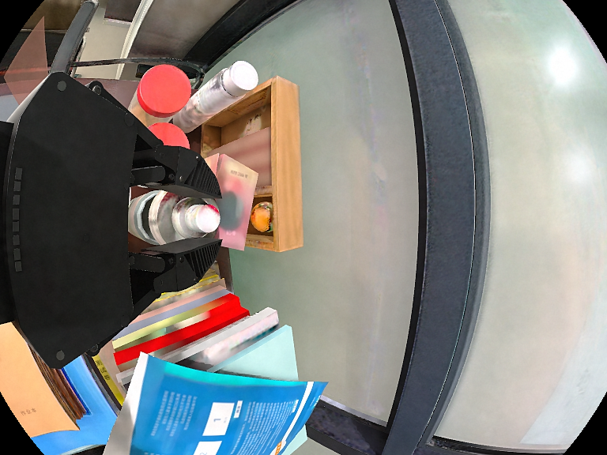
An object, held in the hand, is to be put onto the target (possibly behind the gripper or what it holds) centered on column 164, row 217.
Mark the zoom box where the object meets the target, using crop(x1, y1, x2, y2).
crop(90, 150, 220, 280)
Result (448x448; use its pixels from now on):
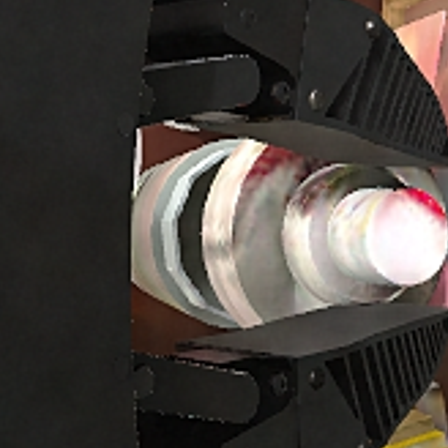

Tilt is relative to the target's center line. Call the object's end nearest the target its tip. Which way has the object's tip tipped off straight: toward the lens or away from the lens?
Toward the lens, by 2°.

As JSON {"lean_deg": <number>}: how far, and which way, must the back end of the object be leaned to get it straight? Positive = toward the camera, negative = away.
{"lean_deg": 2}

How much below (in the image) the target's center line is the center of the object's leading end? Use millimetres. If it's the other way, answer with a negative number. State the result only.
-0.6

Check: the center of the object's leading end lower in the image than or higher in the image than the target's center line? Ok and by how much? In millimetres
Higher, 0.6 mm

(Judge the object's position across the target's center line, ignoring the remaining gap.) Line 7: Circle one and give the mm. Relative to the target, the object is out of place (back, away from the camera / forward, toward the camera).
Back, away from the camera, 3.6 mm

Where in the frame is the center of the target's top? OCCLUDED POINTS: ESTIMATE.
(256, 234)

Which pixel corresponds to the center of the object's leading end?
(311, 234)

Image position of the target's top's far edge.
(336, 237)

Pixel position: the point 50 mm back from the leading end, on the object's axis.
(398, 236)

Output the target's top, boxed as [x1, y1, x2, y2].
[172, 144, 336, 324]

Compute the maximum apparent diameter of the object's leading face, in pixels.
235 px

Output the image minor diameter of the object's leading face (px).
208 px

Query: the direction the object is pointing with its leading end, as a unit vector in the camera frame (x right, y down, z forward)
[-0.78, -0.04, 0.62]

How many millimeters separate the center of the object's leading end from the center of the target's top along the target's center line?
Unclear from this far: about 28 to 56 mm. A closer look would settle it.

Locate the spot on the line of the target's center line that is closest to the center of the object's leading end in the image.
(299, 236)

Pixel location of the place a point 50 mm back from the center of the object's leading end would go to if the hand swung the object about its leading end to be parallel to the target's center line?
(391, 236)

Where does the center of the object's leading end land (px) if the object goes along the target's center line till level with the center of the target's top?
(267, 232)
